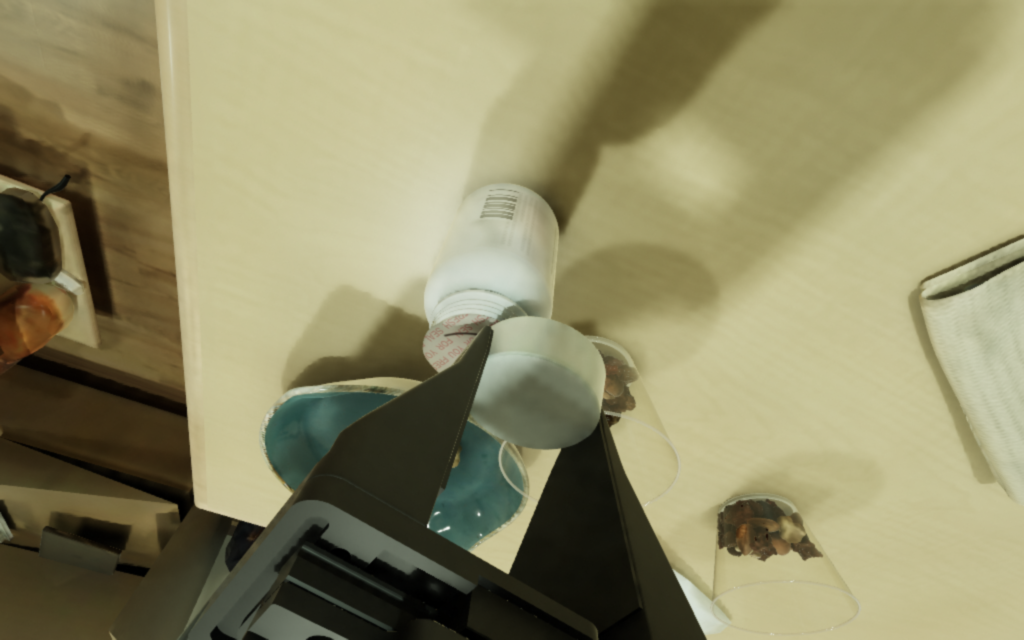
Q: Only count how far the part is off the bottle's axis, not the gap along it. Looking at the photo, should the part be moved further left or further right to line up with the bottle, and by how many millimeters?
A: Further left, 22.0 mm
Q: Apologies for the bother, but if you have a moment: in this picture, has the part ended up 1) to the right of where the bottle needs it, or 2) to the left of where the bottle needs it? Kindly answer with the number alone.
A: 1
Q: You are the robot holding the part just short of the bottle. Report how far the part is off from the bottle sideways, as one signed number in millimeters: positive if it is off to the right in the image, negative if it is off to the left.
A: +22.0 mm
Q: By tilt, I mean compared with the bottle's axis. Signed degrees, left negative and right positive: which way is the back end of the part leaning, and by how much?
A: -7°
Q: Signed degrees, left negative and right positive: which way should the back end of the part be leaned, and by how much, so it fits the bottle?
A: +7°
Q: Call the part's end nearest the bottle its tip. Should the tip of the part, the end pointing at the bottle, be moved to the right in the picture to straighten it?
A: No
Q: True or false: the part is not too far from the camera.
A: True
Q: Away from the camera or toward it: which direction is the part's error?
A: Toward the camera.
